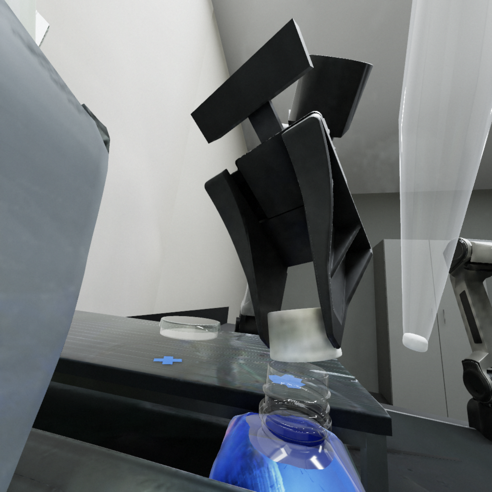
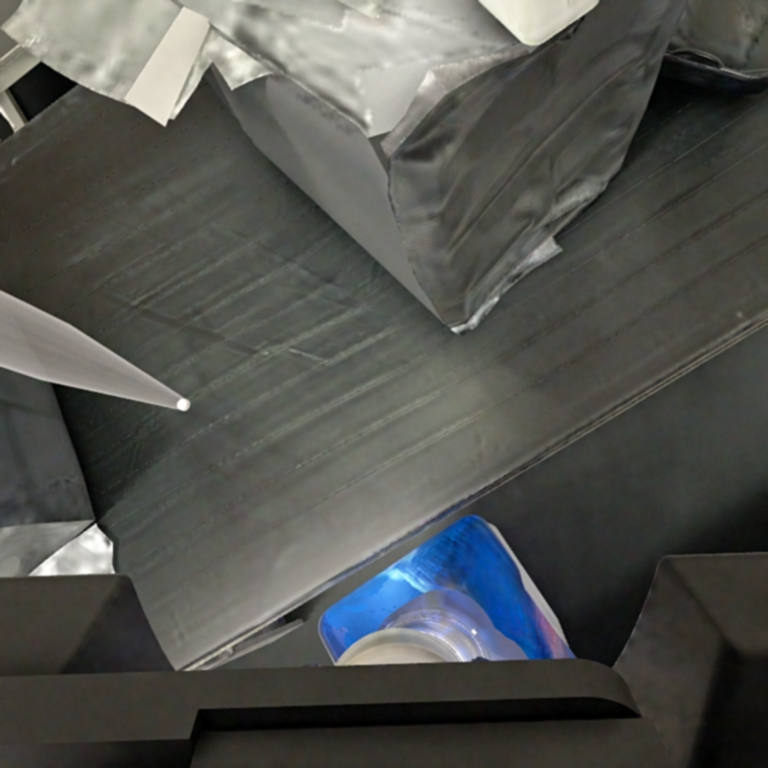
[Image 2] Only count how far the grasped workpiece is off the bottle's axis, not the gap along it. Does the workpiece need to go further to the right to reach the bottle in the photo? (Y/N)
Y
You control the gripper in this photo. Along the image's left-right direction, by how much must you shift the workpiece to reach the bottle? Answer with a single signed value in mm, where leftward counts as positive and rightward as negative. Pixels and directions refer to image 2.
-3 mm
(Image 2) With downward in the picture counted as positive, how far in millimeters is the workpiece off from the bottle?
+3 mm
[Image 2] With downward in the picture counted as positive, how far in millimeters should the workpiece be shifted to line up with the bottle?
-3 mm
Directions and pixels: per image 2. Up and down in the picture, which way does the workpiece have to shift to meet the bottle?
Up
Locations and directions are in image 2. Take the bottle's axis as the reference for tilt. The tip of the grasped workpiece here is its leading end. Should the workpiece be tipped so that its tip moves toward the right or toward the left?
Its tip should move toward the right.
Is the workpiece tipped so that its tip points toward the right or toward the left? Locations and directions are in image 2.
Its tip points toward the left.
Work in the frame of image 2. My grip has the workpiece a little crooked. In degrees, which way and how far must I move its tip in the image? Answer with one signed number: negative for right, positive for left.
-12°
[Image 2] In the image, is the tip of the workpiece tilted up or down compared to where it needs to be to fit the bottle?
down
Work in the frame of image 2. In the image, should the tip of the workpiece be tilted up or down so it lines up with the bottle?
up
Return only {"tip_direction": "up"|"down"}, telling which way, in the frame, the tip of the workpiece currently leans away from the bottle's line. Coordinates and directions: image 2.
{"tip_direction": "down"}
